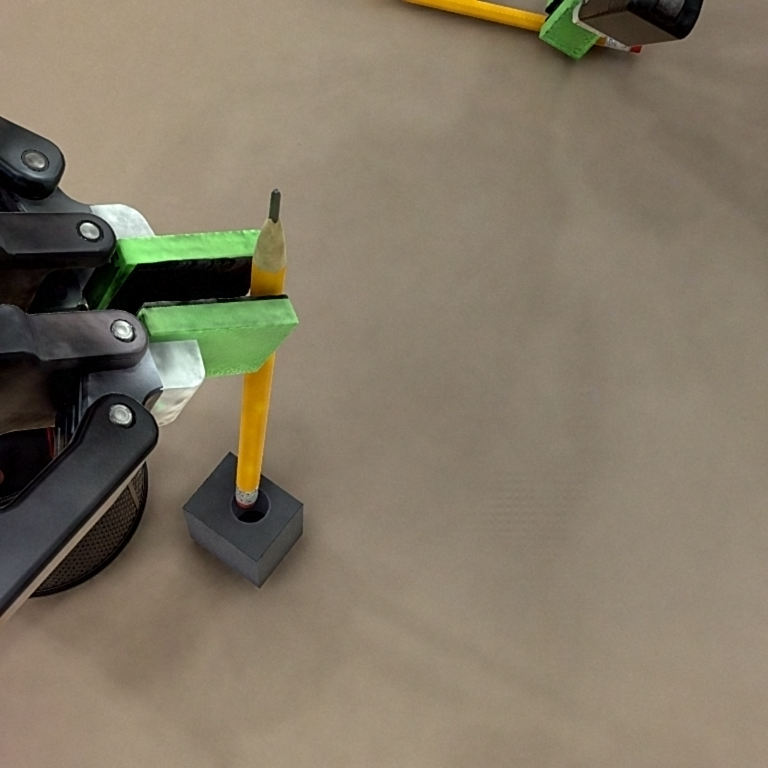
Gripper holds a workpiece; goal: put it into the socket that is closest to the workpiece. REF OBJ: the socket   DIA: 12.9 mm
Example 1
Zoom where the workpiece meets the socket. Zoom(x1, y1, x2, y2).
zoom(180, 450, 280, 550)
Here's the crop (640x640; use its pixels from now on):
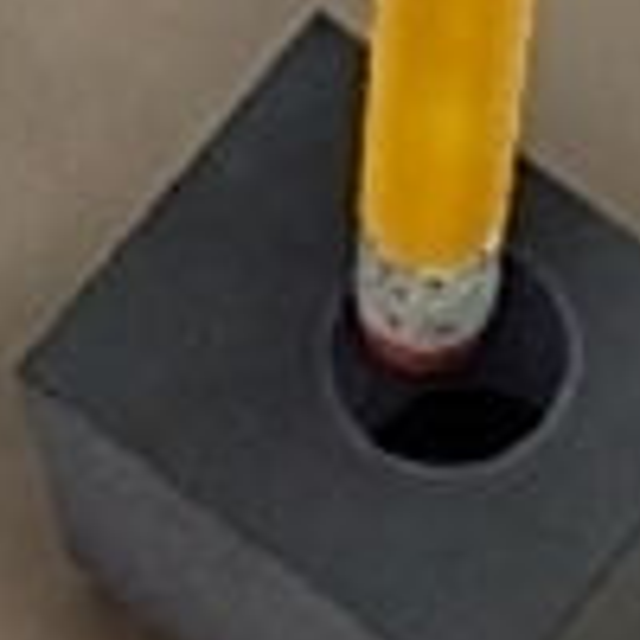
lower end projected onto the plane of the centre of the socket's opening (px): [424, 322]
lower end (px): [423, 313]
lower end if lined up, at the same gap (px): [448, 343]
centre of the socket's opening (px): [449, 352]
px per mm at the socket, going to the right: 18.8
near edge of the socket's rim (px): [462, 466]
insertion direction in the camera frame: [-0.07, 0.41, 0.91]
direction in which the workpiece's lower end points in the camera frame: [-0.14, 0.42, 0.89]
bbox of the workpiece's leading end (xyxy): [361, 255, 485, 372]

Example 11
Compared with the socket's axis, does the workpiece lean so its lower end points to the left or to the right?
left
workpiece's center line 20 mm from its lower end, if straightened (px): [408, 187]

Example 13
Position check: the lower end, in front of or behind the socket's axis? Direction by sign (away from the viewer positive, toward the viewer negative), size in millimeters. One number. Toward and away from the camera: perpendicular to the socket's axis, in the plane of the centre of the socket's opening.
1.9
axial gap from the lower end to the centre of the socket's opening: 1.5 mm
